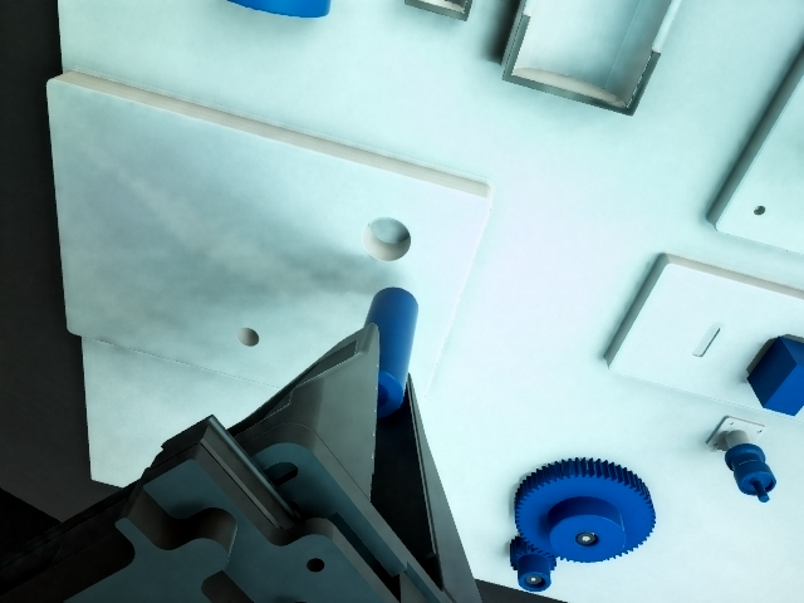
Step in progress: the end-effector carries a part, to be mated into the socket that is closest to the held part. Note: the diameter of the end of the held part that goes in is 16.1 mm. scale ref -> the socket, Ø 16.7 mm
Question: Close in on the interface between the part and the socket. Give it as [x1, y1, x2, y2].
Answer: [310, 200, 550, 440]
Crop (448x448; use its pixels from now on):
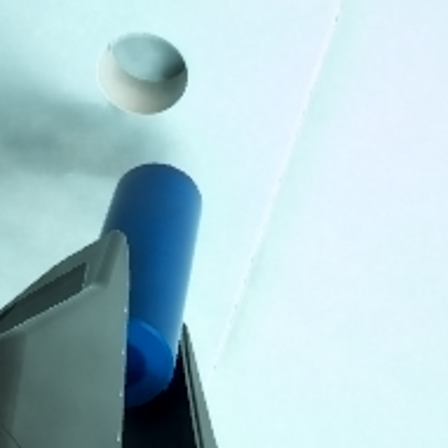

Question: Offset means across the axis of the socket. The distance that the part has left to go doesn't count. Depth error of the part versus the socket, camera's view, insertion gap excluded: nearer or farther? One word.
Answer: farther

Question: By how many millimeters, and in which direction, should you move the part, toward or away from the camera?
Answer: 13.8 mm toward the camera

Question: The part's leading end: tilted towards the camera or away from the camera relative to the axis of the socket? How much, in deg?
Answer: 5.7° away

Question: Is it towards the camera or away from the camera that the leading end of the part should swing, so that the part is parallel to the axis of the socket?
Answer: Towards
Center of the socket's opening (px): (142, 74)
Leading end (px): (158, 202)
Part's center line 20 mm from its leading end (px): (143, 258)
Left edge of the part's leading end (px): (114, 190)
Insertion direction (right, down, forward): [0.12, -0.54, 0.83]
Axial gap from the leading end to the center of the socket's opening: 18.9 mm
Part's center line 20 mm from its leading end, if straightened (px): (142, 268)
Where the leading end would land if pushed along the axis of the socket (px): (171, 148)
